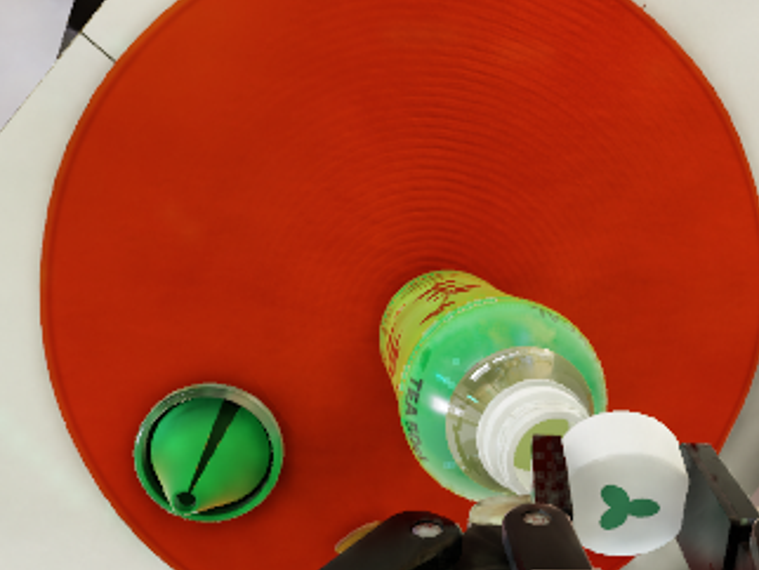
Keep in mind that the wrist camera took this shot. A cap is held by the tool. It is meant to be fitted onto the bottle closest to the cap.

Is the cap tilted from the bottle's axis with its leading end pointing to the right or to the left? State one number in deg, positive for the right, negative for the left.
12.7
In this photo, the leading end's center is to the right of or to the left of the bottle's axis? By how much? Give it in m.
0.0114 m right
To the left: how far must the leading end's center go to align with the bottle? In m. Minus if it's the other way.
0.0114
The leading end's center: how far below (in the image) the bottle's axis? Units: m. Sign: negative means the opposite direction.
-0.0028
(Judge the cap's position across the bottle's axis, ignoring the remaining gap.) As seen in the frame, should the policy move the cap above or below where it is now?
Below
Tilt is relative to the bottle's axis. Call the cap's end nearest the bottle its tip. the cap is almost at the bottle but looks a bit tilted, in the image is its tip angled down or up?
its tip is angled up.
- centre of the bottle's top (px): (554, 458)
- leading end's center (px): (616, 462)
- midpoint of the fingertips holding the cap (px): (618, 479)
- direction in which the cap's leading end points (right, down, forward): [0.04, -0.50, 0.87]
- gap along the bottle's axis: 0.0133 m
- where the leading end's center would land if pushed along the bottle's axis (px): (597, 445)
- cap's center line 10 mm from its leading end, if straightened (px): (632, 477)
